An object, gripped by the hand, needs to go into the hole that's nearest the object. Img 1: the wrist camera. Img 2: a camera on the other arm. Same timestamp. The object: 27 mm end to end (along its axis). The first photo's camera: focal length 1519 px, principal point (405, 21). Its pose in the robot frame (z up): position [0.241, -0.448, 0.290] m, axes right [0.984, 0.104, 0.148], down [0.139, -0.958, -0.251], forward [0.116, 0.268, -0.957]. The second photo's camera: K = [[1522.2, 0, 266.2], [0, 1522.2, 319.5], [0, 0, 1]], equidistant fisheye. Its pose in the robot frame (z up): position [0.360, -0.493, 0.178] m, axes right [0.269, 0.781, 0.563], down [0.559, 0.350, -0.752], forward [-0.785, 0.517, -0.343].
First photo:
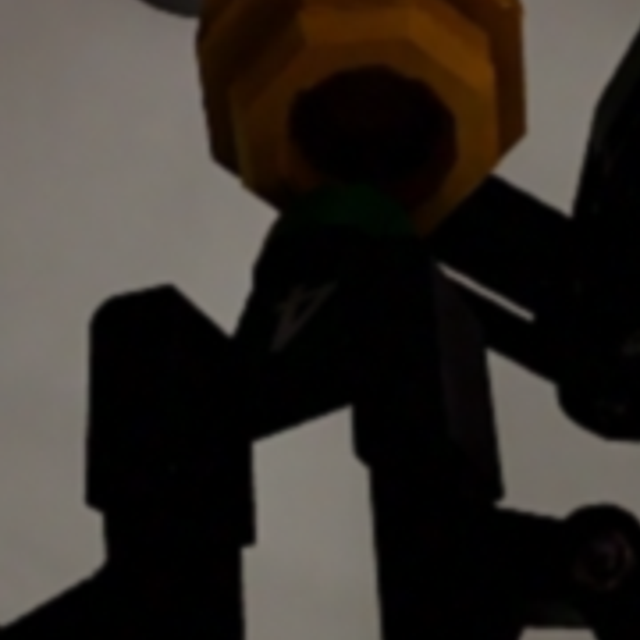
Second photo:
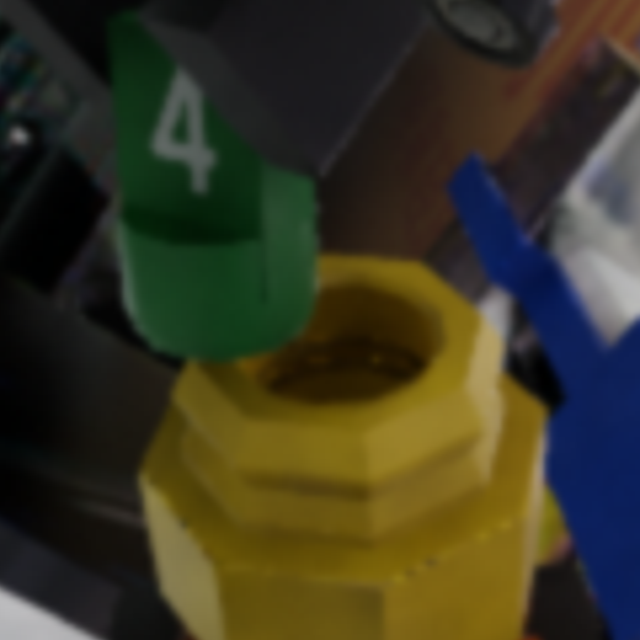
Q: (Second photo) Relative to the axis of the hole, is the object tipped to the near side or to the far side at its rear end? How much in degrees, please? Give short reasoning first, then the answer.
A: Leading end at (224, 324)
10 mm back along its center line: (217, 216)
If it were straight, that would be at (211, 227)
The difference has a component of 12.0 px to the far side
At about 6.56 px/mm, that's 12.0 / 6.56 = 1.8 mm
Its rear end leans asin(1.8 / 10) = 10° that way, so its leading end points to the near side
=> far side, 10°

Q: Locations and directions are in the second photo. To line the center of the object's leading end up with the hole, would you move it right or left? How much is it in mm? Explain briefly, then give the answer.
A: Leading end at (224, 324), hole at (337, 335)
Gap along the axis ≈ 3.8 mm
Pushed straight in, it lands at (228, 358)
Its miss has a component of 111.3 px left
Scale that way ≈ 11.38 px/mm
Offset = 111.3 / 11.38 = 9.8 mm
=> right, 9.8 mm

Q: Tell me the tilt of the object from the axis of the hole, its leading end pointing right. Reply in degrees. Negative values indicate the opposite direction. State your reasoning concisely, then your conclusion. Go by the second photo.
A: Leading end at (224, 324)
10 mm back along its center line: (217, 216)
If it were straight, that would be at (211, 227)
The difference has a component of 5.7 px right
At about 12.09 px/mm, that's 5.7 / 12.09 = 0.5 mm
Its rear end leans asin(0.5 / 10) = 3° that way, so its leading end points left
=> -3
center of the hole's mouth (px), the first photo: (366, 145)
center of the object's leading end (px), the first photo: (348, 244)
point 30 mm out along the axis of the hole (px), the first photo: (374, 321)
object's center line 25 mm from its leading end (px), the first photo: (308, 374)
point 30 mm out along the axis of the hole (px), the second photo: (315, 28)
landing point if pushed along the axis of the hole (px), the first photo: (347, 224)
